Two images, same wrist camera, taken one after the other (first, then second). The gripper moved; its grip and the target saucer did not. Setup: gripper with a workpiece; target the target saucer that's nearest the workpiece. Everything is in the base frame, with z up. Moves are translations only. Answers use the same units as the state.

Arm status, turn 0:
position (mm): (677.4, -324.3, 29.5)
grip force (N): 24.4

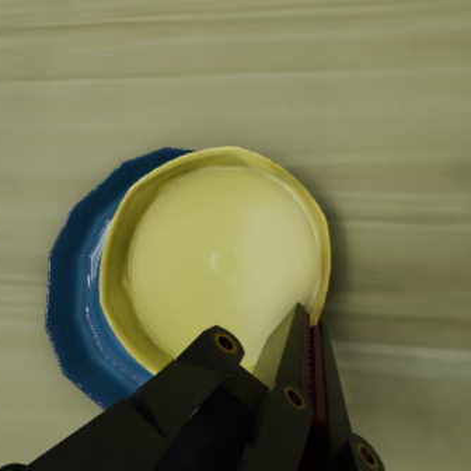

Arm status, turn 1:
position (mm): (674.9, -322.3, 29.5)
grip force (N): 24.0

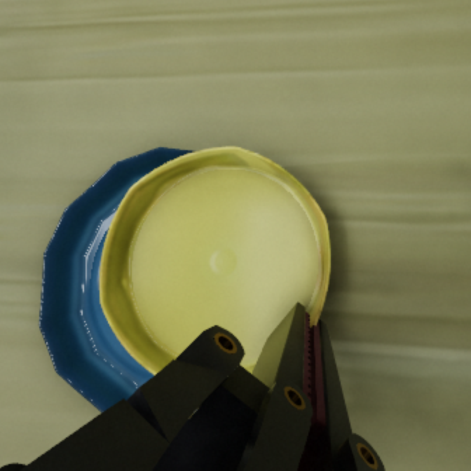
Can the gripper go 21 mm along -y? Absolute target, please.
(674.9, -343.3, 29.5)
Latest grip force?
24.0 N
